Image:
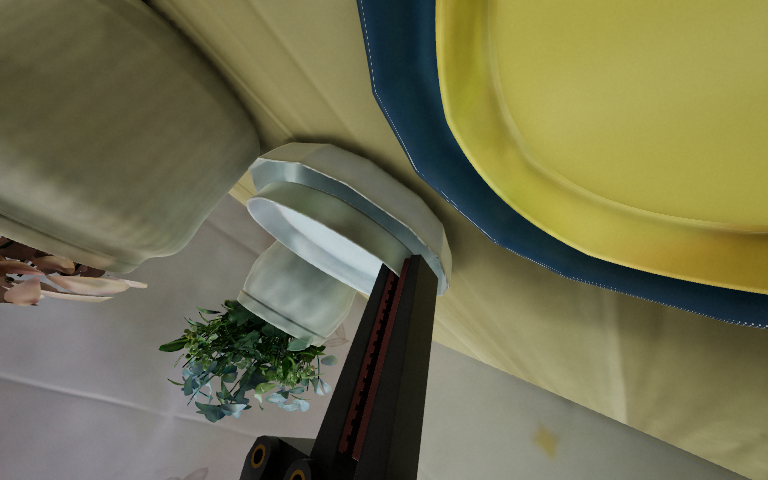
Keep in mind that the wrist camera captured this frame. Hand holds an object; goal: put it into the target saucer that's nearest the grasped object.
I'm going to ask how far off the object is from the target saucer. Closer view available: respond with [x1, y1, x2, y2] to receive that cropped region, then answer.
[80, 0, 530, 450]
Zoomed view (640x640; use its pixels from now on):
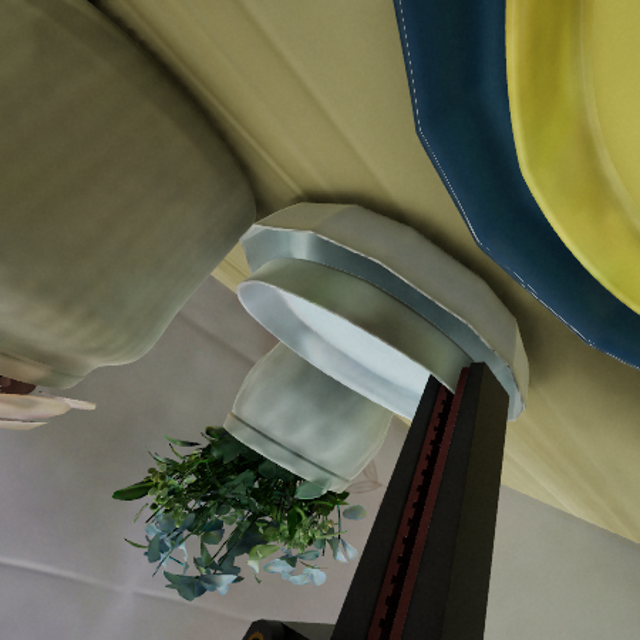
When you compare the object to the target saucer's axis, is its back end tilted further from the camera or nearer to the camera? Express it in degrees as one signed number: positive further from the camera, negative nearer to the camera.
0
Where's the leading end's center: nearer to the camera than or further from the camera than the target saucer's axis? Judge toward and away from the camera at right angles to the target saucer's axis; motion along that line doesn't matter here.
Nearer
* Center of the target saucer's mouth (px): (379, 344)
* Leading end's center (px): (380, 340)
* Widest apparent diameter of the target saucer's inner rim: 322 px
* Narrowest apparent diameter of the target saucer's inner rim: 96 px
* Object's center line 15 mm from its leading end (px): (362, 370)
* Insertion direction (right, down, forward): [0.47, -0.80, 0.36]
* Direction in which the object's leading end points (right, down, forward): [0.46, -0.81, 0.35]
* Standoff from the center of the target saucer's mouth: 2 mm
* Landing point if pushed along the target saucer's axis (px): (382, 337)
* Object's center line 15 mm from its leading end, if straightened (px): (361, 369)
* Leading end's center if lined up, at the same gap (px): (377, 347)
